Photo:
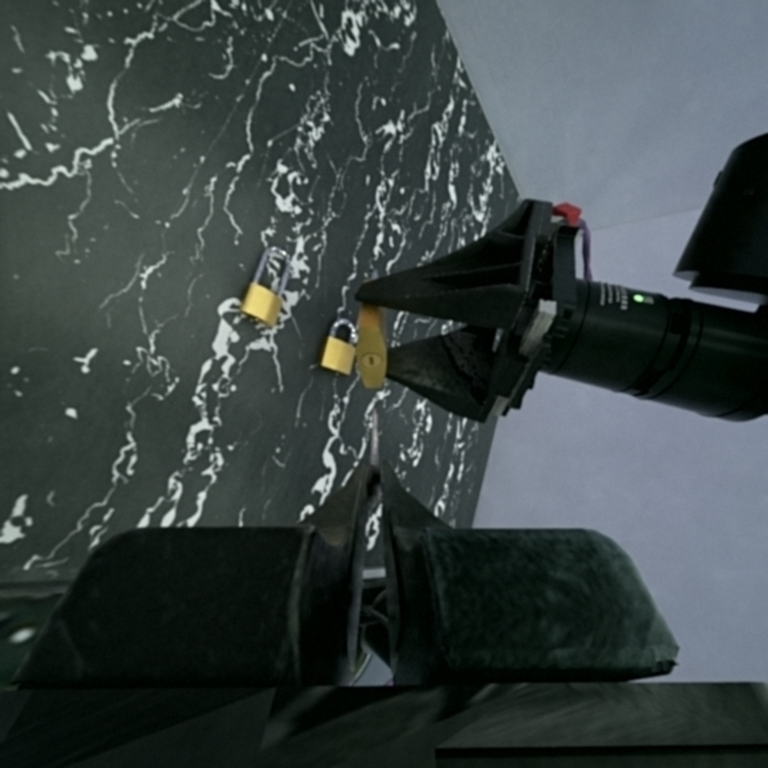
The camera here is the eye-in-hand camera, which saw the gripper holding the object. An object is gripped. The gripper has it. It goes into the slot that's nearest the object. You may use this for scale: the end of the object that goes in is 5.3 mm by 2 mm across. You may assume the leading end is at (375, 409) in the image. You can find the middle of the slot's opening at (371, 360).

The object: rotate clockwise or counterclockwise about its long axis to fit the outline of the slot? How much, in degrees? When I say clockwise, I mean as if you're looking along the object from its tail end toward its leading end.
Unclear from this view: probably between 22° clockwise and 14° counterclockwise. A closer look or another angle would help.
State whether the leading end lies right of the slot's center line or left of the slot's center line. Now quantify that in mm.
Right, 3 mm
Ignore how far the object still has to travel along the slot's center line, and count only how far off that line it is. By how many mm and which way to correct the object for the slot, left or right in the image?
3 mm left
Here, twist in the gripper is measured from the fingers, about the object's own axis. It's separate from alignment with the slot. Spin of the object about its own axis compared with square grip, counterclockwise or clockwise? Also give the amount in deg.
Can't tell exactly from this view: probably between 0° and 35° counterclockwise. A closer look or another angle would help.
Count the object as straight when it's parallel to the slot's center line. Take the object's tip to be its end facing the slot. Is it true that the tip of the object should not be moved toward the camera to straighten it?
Yes
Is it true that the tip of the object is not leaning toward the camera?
No
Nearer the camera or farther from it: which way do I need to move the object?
Farther from it.
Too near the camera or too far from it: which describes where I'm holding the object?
Too near the camera.
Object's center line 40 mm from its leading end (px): (373, 500)
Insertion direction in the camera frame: [0.01, -0.79, 0.62]
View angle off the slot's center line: 48°
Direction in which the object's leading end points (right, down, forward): [0.01, -0.96, 0.28]
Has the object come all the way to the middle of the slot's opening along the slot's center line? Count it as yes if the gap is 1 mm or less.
No
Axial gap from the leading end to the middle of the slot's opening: 32 mm
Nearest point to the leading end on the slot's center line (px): (369, 411)
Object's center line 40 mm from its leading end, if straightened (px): (372, 495)
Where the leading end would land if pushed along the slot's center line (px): (376, 357)
